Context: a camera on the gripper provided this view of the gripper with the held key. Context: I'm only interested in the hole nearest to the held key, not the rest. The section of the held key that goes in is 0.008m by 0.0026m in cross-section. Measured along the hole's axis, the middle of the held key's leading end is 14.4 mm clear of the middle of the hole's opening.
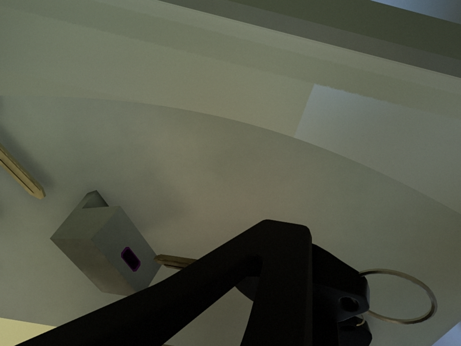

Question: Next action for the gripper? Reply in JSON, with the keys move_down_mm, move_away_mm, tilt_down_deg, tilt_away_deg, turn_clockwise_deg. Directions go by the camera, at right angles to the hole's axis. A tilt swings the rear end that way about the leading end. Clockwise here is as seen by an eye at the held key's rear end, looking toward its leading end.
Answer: {"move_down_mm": 0.4, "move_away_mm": -0.1, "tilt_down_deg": -4, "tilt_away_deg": 1, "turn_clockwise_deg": 13}
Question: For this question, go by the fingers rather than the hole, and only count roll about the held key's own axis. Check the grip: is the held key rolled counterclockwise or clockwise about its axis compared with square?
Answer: Counterclockwise
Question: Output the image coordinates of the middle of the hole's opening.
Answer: [131, 259]
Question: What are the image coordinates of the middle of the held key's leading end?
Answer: [156, 259]
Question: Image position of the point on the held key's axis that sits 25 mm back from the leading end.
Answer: [205, 267]
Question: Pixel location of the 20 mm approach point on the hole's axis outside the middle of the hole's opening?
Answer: [166, 261]
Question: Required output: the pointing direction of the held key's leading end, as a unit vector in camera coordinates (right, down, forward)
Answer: [-0.85, 0.05, 0.52]
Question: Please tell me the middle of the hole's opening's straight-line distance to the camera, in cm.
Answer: 13.2 cm
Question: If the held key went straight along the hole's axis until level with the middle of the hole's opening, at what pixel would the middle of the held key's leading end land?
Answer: [131, 258]
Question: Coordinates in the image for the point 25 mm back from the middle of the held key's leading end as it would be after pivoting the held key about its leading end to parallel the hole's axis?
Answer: [207, 262]
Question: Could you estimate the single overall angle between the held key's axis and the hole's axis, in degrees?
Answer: 4
